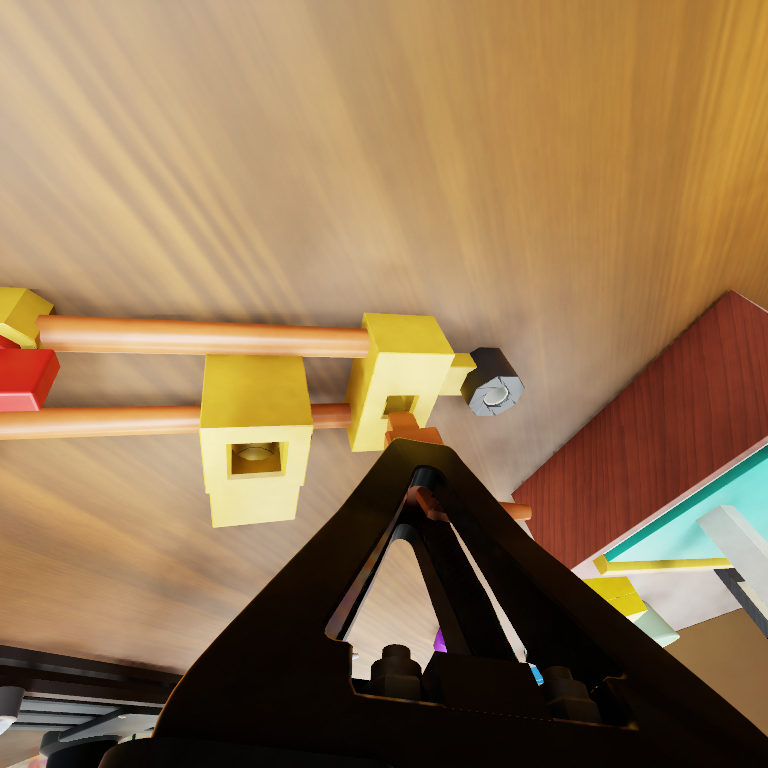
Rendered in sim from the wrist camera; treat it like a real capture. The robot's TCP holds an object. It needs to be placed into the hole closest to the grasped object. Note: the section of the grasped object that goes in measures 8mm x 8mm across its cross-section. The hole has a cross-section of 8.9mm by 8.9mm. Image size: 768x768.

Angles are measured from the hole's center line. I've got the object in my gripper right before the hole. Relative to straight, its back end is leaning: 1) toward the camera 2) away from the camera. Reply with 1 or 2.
1
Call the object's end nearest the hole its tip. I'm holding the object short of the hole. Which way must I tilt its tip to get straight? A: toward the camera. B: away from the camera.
A
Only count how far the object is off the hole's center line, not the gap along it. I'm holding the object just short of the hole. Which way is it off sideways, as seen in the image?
Left.
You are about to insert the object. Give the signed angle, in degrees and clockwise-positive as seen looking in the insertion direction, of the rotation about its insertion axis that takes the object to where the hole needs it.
+7°
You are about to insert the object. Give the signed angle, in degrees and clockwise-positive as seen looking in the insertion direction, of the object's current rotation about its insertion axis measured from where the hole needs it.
-7°
